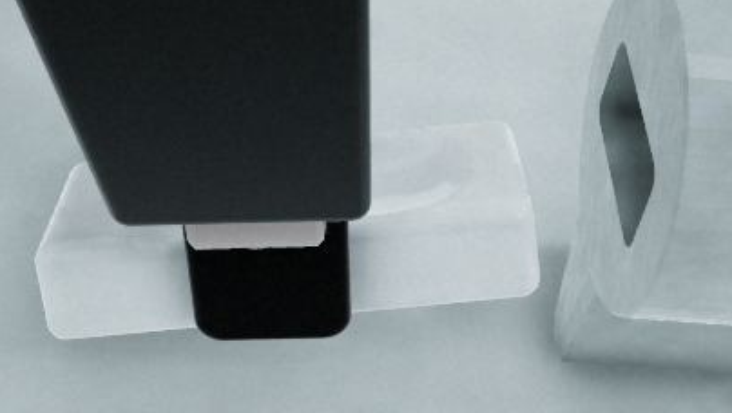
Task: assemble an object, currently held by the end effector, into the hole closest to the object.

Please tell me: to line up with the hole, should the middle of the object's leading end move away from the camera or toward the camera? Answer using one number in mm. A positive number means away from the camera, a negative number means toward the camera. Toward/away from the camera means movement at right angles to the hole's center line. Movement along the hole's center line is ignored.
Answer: 1.3

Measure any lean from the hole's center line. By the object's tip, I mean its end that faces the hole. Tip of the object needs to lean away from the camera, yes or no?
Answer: Yes

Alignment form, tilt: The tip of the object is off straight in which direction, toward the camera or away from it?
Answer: The tip is off straight by 7° toward the camera.

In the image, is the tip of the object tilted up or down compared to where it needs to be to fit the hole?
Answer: up

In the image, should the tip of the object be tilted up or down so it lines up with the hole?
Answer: down

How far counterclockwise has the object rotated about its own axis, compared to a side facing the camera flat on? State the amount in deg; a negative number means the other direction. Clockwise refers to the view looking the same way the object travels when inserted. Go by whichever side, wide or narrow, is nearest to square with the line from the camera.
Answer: -29

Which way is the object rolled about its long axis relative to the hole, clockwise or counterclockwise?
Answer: Counterclockwise

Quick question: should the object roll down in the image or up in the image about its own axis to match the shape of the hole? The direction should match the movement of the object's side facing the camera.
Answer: Down

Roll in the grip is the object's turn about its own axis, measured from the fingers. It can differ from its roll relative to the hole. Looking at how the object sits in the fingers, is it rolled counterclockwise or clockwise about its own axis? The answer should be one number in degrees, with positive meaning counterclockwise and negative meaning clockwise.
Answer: 12

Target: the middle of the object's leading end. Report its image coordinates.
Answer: (527, 202)

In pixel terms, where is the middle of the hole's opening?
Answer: (624, 140)

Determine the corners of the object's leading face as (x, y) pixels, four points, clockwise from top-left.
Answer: (512, 116), (537, 207), (543, 298), (518, 198)

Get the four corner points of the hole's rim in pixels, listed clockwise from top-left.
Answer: (622, 32), (657, 177), (627, 255), (597, 109)

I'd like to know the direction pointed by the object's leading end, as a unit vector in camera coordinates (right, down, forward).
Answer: [0.99, -0.10, -0.05]

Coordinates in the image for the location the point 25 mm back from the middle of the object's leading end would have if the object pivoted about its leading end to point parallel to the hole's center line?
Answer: (359, 189)

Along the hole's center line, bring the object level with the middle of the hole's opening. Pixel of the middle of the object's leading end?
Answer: (622, 210)
